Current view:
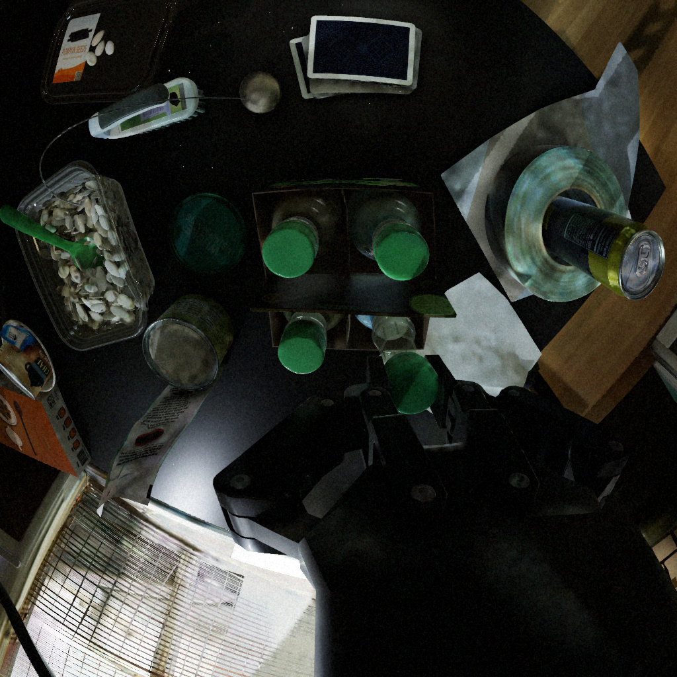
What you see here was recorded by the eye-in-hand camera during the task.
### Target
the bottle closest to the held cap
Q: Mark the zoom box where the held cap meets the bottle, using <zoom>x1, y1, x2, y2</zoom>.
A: <zoom>350, 310, 460, 420</zoom>
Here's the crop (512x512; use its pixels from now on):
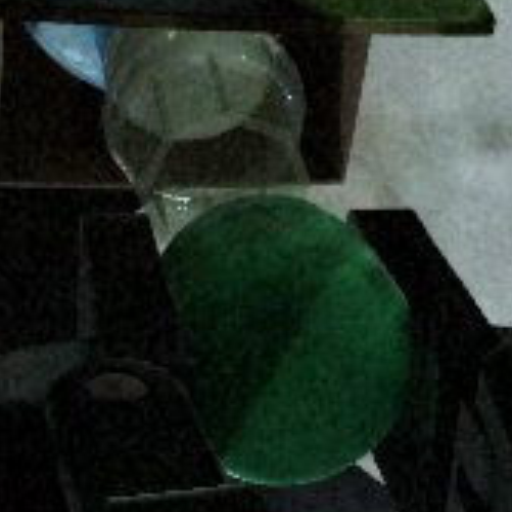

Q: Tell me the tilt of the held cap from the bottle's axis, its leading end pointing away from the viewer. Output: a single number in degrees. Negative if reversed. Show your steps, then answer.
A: Leading end at x=260, y=307
10 mm back along its center line: x=278, y=340
If it were straight, that would be at x=275, y=366
The difference has a component of 21.8 px toward the viewer
At about 7.66 px/mm, that's 21.8 / 7.66 = 2.8 mm
Its back end leans asin(2.8 / 10) = 16° that way, so its leading end points away from the viewer
Final answer: 16

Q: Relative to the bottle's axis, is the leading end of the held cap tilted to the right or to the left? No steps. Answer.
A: left
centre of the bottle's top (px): x=224, y=188
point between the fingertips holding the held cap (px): x=242, y=292
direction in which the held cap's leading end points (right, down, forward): [0.00, -0.22, 0.98]
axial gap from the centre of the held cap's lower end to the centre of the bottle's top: 21.2 mm
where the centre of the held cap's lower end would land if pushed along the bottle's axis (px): x=232, y=199
